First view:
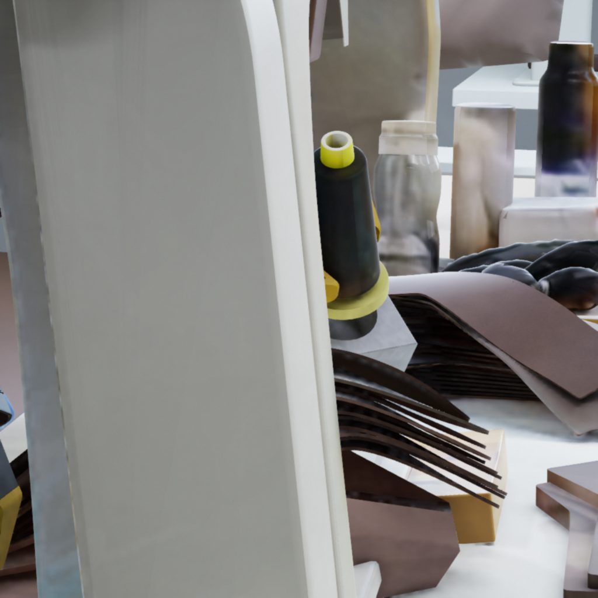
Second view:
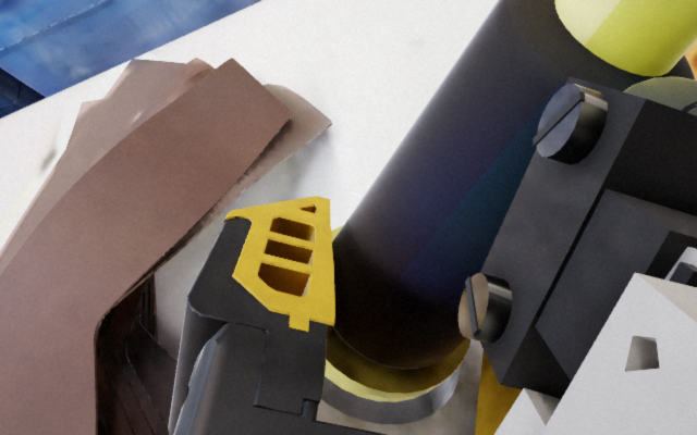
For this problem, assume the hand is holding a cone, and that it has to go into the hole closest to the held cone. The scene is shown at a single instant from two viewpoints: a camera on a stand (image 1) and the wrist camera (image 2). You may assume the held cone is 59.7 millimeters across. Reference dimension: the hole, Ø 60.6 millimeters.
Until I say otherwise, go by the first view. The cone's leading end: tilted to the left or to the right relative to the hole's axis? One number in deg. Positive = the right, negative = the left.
19
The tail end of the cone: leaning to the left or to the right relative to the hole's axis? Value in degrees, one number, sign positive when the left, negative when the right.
19
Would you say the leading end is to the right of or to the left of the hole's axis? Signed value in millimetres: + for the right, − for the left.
2
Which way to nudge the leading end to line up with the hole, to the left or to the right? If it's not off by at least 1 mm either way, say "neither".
Left
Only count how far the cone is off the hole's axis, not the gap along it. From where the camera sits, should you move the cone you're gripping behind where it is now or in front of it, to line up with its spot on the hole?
In front
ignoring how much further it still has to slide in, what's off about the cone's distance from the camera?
it's too far
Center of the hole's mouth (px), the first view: (334, 306)
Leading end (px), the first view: (344, 288)
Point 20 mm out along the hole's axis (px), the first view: (342, 286)
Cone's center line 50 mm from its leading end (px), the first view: (341, 233)
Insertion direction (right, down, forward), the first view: [-0.27, 0.66, 0.70]
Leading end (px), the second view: (379, 310)
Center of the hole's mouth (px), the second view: (375, 344)
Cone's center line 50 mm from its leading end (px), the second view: (443, 233)
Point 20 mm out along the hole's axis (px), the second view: (389, 305)
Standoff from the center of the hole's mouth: 16 mm
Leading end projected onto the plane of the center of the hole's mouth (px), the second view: (368, 341)
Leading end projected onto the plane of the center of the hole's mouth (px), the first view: (337, 304)
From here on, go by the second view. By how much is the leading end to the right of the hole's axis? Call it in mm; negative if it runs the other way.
-3
